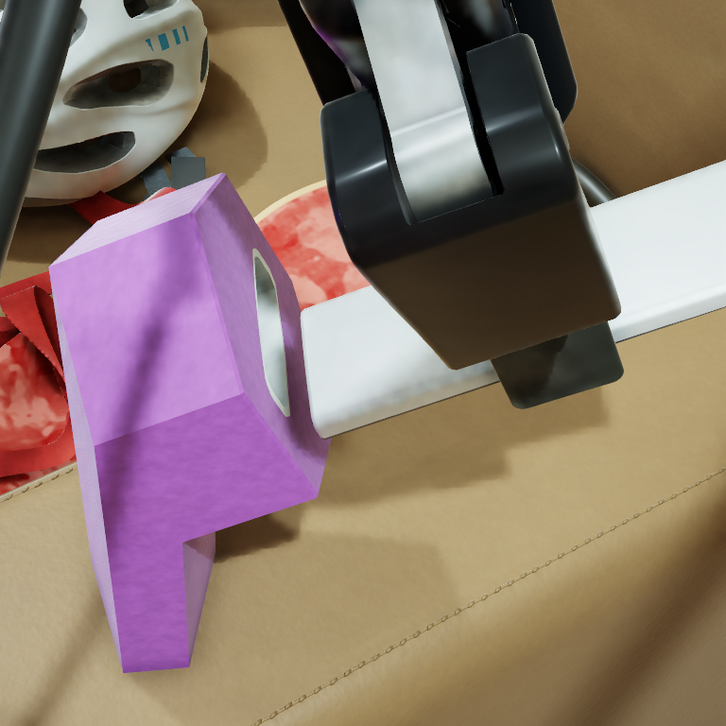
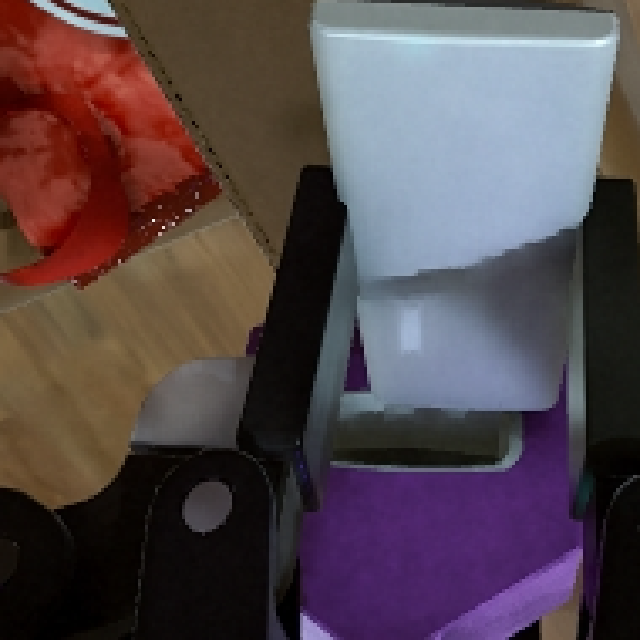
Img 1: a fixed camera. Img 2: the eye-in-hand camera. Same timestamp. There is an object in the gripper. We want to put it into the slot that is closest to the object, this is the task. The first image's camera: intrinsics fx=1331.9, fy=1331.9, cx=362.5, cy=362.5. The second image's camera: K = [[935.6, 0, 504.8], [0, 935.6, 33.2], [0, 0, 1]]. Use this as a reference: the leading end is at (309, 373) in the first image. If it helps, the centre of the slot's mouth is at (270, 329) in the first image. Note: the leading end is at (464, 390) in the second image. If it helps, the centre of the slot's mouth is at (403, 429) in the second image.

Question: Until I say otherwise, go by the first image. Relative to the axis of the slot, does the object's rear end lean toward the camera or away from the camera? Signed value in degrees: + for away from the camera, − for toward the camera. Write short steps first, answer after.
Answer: If it were straight, the object would be seen about 77° from end-on
It's seen about 76° from end-on
Its rear end leans 77 - 76 = 1° toward the camera, so its leading end points away from the camera
Answer: -1

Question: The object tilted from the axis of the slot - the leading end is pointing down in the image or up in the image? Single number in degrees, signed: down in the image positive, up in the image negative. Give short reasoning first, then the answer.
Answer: Leading end at (309, 373)
50 mm back along its center line: (548, 292)
If it were straight, that would be at (547, 290)
The difference has a component of 1.8 px down in the image
At about 5.17 px/mm, that's 1.8 / 5.17 = 0.3 mm
Its rear end leans asin(0.3 / 50) = 0° that way
Answer: 0

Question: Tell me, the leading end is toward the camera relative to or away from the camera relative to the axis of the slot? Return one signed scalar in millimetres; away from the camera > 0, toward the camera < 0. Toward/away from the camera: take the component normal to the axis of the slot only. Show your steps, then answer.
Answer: The first image: leading end at (309, 373), slot at (270, 329)
The second image: leading end at (464, 390), slot at (403, 429)
Let g be the gap along the axis, d the offset away from the first image's camera, and s the offset downward in the first image
s ≈ 11.0 mm
In the first image it looks 4.3 mm out along the axis: 0.97 g + 0.25 d - 0.01 s = 4.3
In the second image it looks 4.1 mm out along the axis: 0.38 g + 0.81 d + 0.45 s = 4.1
Solving: g = 5.5 mm, d = -3.6 mm
Answer: -3.6
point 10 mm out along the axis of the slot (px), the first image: (316, 313)
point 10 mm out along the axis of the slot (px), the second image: (399, 405)
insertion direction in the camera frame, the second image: [-0.02, 0.70, 0.71]
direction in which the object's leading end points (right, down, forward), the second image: [-0.03, 0.70, 0.71]
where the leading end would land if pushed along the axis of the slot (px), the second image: (465, 403)
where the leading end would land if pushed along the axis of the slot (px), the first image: (285, 382)
